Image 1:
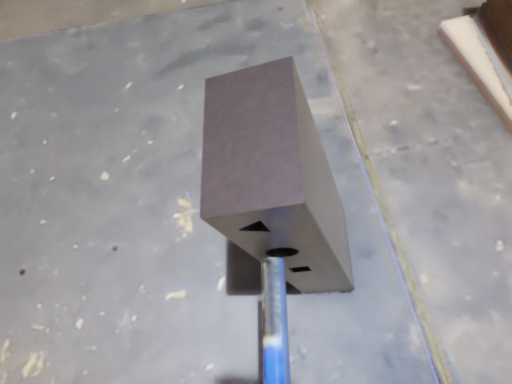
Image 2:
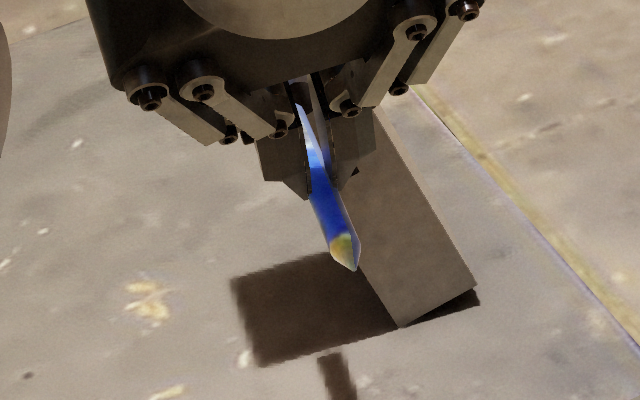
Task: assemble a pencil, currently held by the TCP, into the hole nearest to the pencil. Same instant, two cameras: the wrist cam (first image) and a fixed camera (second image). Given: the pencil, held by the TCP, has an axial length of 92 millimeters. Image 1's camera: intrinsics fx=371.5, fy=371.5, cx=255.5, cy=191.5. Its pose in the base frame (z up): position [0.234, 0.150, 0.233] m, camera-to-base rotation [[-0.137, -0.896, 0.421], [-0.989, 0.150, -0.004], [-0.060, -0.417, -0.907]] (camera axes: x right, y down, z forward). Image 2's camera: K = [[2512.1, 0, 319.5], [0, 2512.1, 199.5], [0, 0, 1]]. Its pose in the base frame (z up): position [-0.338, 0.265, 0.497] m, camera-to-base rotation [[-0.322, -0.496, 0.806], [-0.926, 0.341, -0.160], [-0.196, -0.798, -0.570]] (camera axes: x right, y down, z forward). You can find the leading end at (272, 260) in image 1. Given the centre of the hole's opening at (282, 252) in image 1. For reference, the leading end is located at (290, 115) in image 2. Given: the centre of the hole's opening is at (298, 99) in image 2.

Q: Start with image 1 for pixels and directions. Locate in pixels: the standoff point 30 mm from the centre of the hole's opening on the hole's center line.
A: (287, 343)
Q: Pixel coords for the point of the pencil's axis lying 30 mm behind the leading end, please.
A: (276, 350)
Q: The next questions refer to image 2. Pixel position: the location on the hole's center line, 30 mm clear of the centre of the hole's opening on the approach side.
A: (320, 152)
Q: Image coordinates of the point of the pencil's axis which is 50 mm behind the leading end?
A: (323, 195)
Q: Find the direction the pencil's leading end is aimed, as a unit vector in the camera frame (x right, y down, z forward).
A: [-0.19, -0.47, 0.86]
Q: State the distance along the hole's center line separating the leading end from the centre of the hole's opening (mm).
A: 2.1 mm
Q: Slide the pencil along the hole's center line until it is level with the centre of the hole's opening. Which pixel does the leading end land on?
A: (289, 111)
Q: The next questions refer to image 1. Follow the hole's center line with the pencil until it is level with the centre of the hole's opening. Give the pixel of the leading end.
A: (272, 255)
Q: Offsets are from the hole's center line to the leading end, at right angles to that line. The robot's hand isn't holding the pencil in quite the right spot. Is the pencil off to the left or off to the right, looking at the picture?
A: It's off to the left.
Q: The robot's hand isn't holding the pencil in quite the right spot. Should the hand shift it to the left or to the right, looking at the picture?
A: It should shift it to the right.
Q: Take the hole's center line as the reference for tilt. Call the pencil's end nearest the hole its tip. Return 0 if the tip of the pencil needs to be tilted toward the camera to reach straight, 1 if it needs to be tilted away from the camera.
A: 0
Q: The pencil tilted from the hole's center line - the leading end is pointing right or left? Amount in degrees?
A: 0 degrees
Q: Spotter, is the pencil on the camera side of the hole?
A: No
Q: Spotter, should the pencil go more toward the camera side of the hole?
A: Yes
